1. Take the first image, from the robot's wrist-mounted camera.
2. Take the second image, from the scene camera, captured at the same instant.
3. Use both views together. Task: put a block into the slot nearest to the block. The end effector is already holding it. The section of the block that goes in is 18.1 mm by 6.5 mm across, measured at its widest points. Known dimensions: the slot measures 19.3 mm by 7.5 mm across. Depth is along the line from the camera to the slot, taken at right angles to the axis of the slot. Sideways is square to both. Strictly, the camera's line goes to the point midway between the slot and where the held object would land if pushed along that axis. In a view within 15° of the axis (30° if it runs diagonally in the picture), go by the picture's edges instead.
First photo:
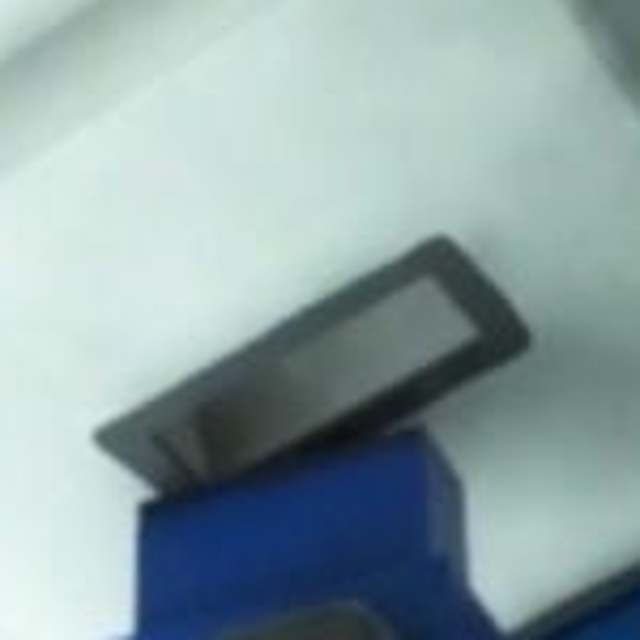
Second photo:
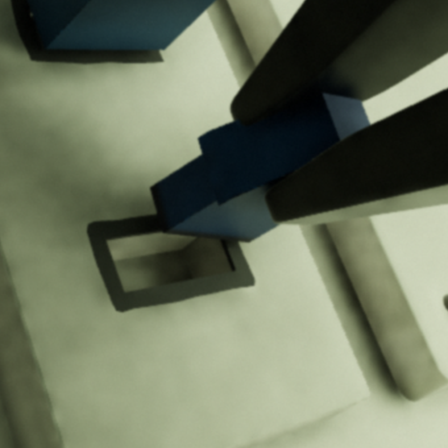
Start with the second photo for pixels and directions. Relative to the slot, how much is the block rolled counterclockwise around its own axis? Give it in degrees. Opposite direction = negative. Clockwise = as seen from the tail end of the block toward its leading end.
-6
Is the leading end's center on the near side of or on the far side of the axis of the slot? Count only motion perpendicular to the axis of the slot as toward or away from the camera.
Far side
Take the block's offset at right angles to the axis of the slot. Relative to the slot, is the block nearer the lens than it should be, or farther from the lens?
Farther
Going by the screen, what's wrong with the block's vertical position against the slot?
It's high
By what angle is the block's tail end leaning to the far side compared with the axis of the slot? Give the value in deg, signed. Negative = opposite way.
11
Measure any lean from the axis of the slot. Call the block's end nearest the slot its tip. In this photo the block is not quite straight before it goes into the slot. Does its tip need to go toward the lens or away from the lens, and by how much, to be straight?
Away from the lens, 11°
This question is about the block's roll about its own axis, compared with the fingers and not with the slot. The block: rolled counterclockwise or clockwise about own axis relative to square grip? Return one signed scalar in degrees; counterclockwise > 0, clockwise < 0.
-5
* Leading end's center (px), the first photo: [300, 493]
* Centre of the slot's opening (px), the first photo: [317, 388]
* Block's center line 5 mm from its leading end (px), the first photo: [301, 564]
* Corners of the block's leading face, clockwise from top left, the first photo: [136, 502], [422, 423], [464, 483], [186, 558]
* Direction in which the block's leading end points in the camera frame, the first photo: [-0.03, -0.81, 0.58]
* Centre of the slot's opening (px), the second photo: [173, 255]
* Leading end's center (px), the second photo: [201, 215]
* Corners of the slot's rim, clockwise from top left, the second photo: [104, 237], [217, 221], [237, 271], [124, 293]
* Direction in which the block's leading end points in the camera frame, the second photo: [-0.77, 0.51, 0.39]
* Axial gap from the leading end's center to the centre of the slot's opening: 3.2 mm
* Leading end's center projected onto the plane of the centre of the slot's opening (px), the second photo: [187, 226]
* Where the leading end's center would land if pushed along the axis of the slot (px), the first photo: [288, 453]
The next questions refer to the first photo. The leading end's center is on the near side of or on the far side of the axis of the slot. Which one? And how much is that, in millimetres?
Far side, 4.8 mm
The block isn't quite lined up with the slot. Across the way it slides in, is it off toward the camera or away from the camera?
away
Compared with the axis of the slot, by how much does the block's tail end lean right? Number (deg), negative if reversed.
-12
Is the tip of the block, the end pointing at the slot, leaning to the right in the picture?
Yes
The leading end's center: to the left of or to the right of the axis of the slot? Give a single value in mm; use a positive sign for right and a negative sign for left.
-2.7
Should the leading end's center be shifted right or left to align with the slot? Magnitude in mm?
Right, 2.7 mm
